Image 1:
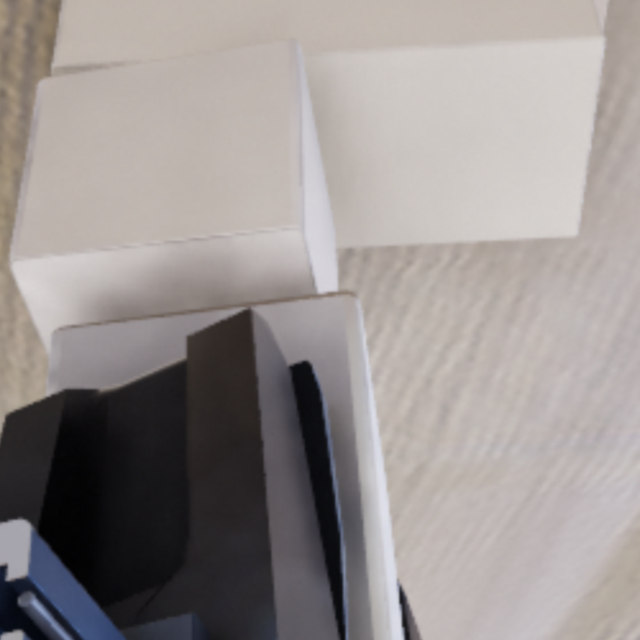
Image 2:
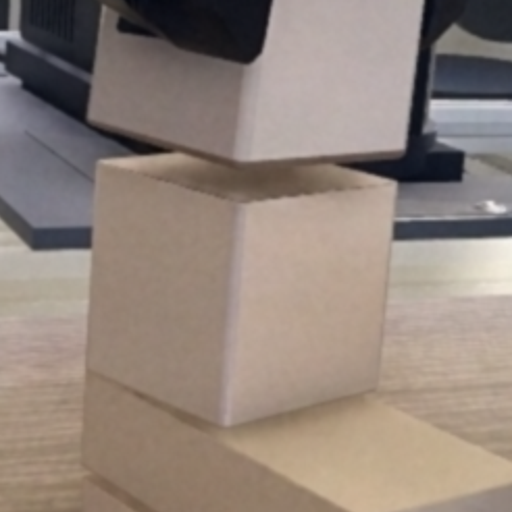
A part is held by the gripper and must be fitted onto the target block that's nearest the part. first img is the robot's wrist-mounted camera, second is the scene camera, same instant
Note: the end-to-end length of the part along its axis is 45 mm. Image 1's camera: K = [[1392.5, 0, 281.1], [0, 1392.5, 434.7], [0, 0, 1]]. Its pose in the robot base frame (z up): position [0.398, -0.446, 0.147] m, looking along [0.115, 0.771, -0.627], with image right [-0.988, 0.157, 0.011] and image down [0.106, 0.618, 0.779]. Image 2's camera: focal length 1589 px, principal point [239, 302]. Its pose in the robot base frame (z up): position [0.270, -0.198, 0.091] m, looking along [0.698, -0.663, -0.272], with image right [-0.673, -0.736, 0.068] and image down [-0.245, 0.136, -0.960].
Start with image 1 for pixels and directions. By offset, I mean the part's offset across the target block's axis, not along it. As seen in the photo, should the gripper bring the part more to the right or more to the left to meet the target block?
It should bring it more to the left.
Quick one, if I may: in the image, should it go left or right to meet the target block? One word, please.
left
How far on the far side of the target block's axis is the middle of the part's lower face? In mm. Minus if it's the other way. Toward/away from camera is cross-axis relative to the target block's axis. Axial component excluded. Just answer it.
+3.5
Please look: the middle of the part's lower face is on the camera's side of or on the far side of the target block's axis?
Far side
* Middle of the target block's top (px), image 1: [187, 349]
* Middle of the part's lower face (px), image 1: [226, 408]
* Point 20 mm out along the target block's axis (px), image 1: [180, 507]
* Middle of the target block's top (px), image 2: [249, 170]
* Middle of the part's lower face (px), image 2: [244, 142]
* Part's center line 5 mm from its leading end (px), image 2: [248, 104]
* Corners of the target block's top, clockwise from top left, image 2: [93, 160], [258, 144], [405, 181], [237, 203]
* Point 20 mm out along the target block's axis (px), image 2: [259, 21]
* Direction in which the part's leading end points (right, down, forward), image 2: [-0.10, 0.96, 0.28]
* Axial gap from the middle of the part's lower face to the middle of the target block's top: 4.8 mm
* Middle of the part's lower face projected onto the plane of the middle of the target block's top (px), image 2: [242, 178]
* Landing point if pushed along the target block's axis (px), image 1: [227, 373]
